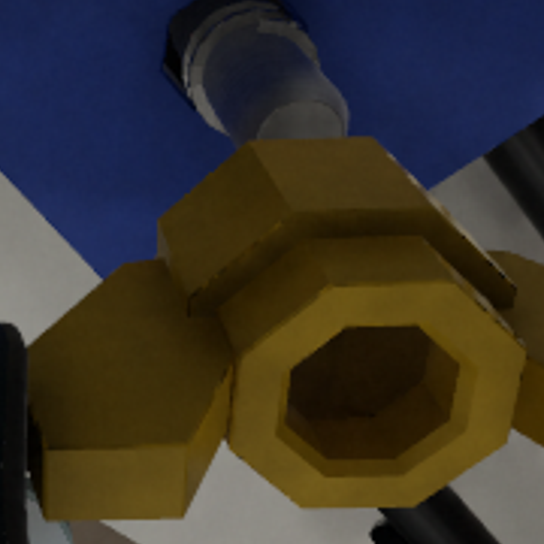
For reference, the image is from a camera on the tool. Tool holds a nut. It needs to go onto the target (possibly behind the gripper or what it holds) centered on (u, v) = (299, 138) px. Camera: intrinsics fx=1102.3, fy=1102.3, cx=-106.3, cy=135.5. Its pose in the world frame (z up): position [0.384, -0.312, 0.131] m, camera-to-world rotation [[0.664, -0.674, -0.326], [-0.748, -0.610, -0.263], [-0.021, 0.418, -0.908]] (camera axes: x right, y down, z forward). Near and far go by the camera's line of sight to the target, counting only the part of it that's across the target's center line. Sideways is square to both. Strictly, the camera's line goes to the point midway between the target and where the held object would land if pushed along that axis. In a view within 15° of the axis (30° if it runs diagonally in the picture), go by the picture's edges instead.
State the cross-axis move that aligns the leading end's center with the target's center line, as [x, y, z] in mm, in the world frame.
[9.2, -0.9, 0.0]

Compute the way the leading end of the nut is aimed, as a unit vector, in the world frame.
[0.00, -0.01, -1.00]

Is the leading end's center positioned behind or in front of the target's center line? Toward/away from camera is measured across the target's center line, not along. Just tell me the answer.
Behind
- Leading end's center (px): [294, 262]
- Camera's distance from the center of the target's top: 16.3 cm
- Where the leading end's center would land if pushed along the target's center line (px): [244, 178]
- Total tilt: 1°
